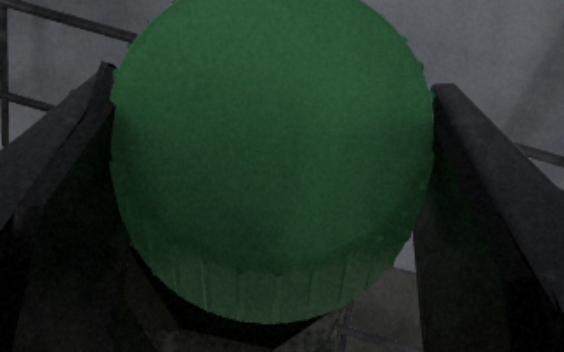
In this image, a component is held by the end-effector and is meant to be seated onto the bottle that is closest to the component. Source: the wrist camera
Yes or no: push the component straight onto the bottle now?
No. Swing the component's tail end 6° to the right and 6° further from the camera, pivoting on its lower end. Then guide it straight on.
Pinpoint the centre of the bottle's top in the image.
[248, 234]
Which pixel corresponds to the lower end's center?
[268, 174]
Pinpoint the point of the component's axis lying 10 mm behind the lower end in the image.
[269, 137]
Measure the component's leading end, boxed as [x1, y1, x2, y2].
[116, 44, 420, 325]
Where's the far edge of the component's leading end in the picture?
[303, 46]
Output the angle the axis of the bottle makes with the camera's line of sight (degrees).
27°
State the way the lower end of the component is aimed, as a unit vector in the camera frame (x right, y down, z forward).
[-0.01, 0.59, 0.81]
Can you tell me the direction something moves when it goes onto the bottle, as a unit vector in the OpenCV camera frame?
[-0.13, 0.64, 0.75]
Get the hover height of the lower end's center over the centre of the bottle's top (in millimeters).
18.0 mm
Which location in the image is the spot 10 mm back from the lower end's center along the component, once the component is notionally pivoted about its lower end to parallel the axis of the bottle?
[280, 131]
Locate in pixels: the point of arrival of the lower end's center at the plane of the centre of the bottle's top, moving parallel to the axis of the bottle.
[248, 240]
